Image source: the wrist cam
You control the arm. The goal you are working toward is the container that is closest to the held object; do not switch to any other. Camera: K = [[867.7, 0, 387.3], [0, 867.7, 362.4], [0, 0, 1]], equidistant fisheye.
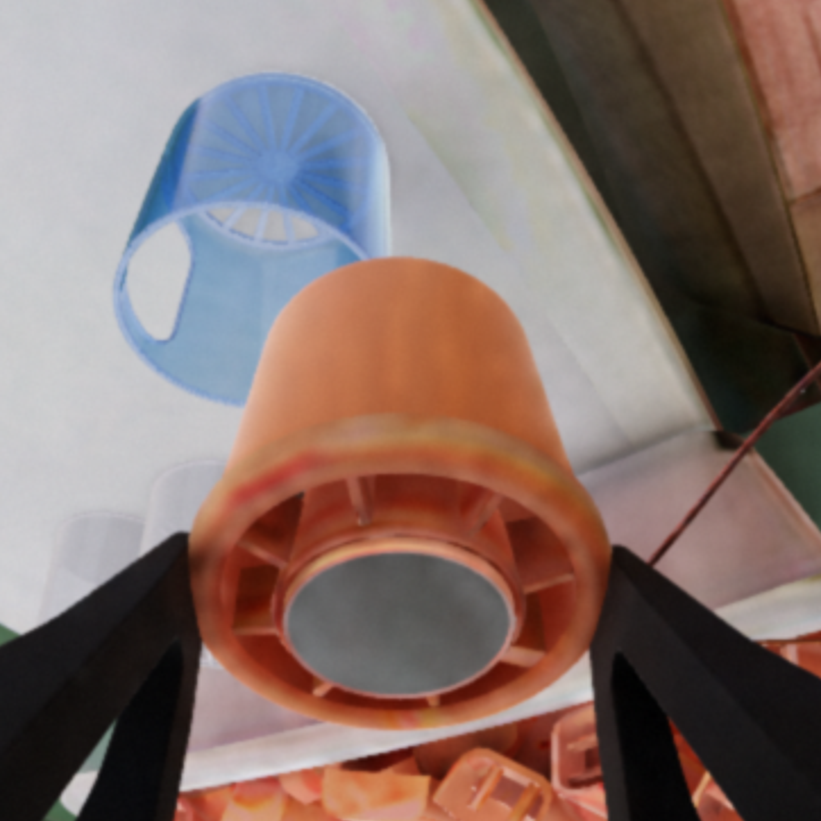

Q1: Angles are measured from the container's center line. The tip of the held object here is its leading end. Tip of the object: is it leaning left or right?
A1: Right.
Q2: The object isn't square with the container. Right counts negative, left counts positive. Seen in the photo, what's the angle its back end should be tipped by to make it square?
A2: -2°
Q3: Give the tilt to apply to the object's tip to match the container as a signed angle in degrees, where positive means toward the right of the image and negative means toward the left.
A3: -2°
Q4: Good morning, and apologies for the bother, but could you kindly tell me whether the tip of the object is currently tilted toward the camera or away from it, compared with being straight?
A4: Away
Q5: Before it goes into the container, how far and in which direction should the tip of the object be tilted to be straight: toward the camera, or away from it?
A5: 14° toward the camera
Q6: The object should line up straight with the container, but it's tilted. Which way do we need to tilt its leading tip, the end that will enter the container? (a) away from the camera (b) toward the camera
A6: b
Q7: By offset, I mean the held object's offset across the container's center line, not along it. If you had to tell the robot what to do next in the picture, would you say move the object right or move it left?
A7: I'd say move it left.
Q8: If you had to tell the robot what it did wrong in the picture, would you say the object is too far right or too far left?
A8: I'd say it's too far right.
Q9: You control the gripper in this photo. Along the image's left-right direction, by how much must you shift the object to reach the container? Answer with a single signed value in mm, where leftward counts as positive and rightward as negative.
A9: +29 mm
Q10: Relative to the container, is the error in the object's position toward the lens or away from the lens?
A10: Toward the lens
